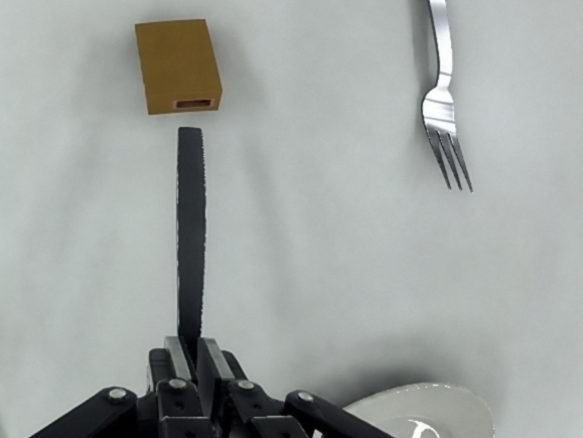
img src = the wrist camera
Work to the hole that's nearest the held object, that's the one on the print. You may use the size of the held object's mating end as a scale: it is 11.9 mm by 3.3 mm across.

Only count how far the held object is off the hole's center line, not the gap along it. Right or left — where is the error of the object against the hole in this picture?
Left
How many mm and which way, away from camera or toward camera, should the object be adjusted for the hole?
3 mm away from the camera.
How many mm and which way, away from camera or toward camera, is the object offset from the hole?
3 mm toward the camera.
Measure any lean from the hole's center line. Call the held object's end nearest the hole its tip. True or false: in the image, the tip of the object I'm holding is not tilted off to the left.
True
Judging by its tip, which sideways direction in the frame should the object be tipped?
Left
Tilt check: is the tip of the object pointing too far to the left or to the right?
right
